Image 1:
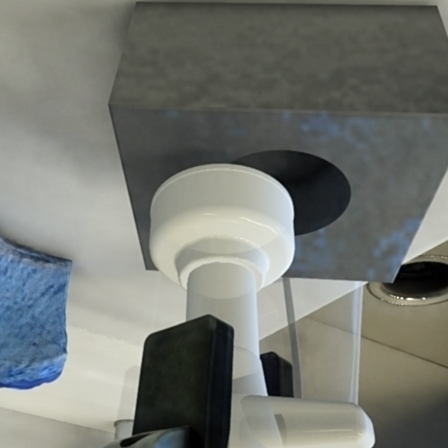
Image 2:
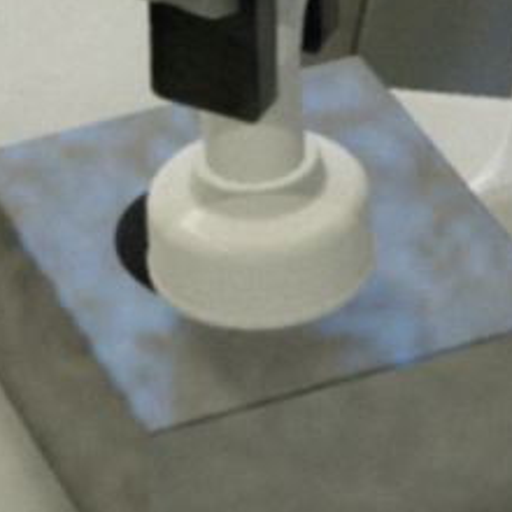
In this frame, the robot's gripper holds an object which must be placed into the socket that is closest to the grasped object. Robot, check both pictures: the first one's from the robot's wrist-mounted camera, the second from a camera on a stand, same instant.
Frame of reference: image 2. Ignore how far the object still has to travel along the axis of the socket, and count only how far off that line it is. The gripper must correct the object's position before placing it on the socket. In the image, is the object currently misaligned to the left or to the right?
To the right
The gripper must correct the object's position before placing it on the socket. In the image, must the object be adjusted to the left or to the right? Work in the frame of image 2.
To the left
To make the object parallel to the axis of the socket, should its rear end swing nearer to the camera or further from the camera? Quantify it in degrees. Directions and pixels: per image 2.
Nearer, 1°
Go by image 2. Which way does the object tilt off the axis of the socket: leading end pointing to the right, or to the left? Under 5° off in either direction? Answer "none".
none
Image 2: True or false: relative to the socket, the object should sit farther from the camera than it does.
True
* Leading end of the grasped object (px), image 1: x=221, y=212
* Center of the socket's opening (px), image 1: x=278, y=197
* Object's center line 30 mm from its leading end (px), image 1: x=220, y=302
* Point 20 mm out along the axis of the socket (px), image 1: x=279, y=254
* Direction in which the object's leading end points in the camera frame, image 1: [0.03, -0.74, 0.67]
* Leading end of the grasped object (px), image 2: x=262, y=260
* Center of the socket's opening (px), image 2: x=228, y=238
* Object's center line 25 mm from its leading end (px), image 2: x=254, y=147
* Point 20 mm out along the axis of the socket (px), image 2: x=228, y=151
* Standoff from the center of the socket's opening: 7 mm
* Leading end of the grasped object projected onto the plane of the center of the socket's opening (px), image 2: x=262, y=289
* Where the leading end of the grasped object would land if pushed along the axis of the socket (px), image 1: x=222, y=194
